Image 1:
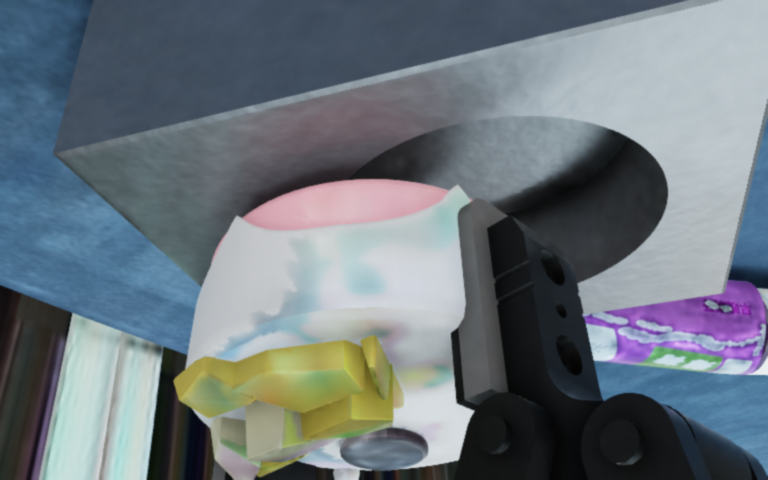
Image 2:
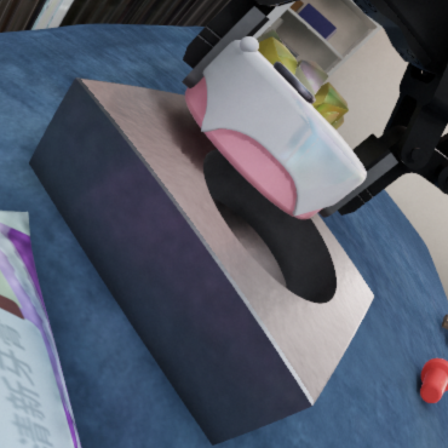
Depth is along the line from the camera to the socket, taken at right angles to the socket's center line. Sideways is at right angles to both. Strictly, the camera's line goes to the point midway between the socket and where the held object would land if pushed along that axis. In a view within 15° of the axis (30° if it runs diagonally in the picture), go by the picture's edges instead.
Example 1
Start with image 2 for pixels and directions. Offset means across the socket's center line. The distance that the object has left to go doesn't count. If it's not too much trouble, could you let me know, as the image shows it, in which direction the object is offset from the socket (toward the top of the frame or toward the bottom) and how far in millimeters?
Toward the top of the frame, 26 mm
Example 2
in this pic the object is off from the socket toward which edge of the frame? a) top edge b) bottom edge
a
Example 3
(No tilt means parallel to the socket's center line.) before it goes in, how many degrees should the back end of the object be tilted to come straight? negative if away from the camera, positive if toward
+5.1°
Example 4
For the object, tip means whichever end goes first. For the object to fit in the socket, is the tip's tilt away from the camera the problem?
No
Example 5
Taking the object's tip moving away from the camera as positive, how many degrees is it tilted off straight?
-5.1°
